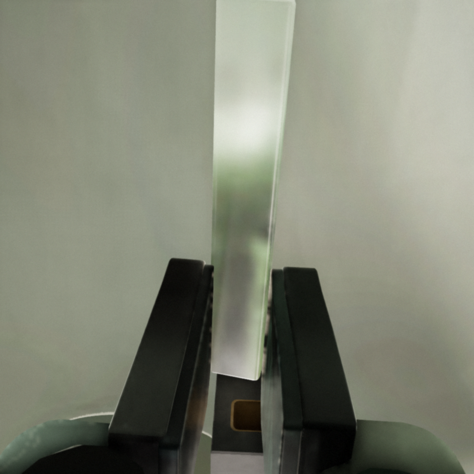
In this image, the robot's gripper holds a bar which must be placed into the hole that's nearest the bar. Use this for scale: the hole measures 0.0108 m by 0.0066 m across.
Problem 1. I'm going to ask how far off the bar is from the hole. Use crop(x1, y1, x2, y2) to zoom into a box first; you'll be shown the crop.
crop(90, 204, 360, 474)
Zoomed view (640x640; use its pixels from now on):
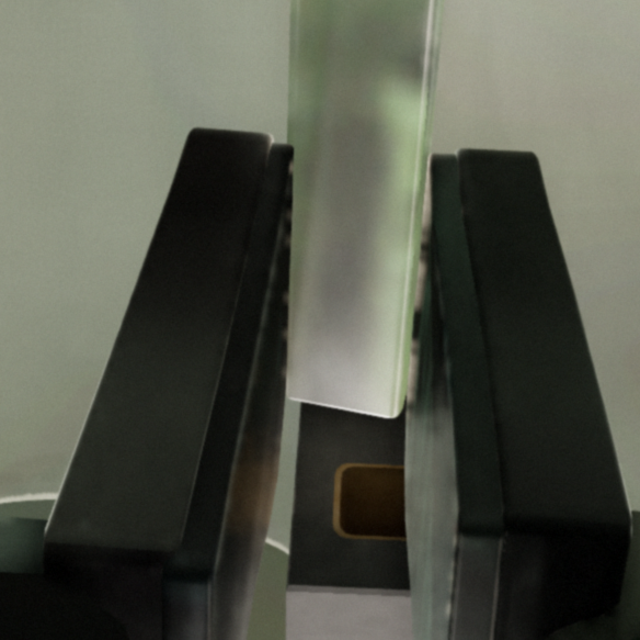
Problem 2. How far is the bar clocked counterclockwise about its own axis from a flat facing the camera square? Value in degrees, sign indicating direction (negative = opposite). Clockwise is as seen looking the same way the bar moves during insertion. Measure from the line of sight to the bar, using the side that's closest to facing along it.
-10
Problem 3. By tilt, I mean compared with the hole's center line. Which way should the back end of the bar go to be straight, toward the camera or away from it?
Toward the camera, by 4°.
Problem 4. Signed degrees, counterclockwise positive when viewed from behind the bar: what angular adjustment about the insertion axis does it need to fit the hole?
+11
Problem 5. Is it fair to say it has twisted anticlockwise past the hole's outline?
No
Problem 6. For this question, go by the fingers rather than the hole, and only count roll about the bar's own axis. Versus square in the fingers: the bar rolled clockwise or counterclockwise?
Clockwise
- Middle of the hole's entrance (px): (406, 502)
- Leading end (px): (346, 388)
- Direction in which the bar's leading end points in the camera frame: [-0.04, 0.87, 0.49]
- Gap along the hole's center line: 12.9 mm
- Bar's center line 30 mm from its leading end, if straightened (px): (362, 55)
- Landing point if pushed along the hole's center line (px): (340, 496)
